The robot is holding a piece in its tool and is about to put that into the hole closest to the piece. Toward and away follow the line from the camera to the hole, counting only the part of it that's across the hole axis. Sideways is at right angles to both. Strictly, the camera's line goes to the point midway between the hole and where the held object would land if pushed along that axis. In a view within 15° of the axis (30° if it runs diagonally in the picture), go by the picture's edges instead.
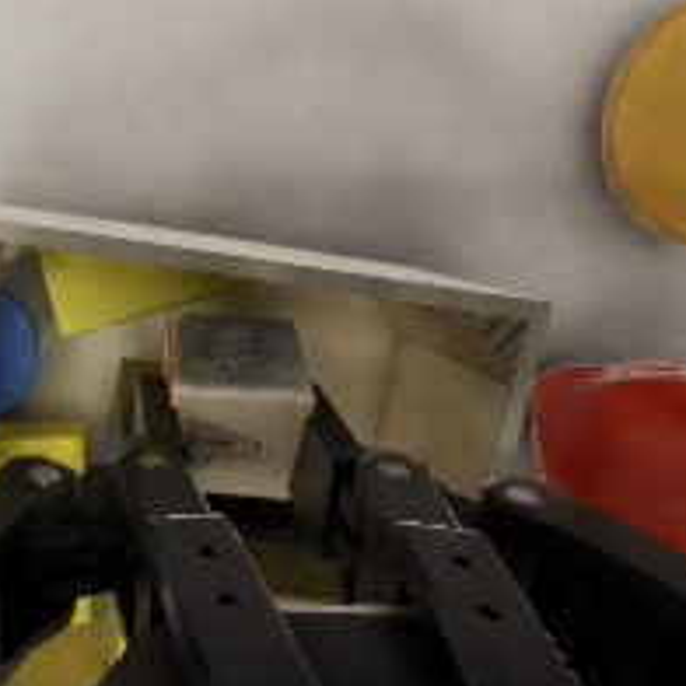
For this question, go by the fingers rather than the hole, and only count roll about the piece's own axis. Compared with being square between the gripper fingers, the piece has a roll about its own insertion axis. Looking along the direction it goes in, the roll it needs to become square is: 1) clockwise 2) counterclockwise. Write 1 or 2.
2
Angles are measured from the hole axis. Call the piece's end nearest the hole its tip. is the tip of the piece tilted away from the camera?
no
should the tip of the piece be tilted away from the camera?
yes
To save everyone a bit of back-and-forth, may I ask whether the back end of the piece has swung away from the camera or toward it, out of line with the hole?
Away
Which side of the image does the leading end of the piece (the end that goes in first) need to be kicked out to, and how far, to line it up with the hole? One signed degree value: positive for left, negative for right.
9°
